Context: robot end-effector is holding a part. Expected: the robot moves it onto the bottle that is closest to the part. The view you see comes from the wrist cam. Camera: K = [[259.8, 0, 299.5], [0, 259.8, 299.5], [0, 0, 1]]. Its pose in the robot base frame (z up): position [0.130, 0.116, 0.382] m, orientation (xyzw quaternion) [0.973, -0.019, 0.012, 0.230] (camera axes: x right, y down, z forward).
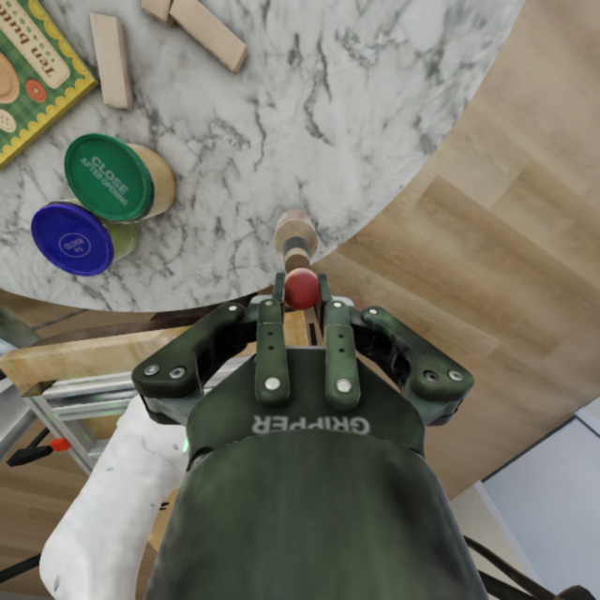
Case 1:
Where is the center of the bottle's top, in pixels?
x=297, y=266

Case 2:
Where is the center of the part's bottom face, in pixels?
x=301, y=285

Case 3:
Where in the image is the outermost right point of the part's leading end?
x=318, y=283

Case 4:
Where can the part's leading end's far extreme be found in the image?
x=302, y=302

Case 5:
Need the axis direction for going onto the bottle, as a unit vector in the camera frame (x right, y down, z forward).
[-0.03, -0.45, 0.89]

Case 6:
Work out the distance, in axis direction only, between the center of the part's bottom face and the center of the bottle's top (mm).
34.4

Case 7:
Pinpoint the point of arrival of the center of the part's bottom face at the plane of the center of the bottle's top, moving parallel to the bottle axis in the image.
x=299, y=269

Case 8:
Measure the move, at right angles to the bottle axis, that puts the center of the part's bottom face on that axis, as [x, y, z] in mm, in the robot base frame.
[-1.9, 2.3, 0.0]

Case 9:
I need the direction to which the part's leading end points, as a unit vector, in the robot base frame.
[-0.02, -0.16, -0.99]

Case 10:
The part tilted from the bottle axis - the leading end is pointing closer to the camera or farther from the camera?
Farther

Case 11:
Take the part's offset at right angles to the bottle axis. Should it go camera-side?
Yes.

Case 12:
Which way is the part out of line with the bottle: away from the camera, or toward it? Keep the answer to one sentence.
It is out of line away from the camera.
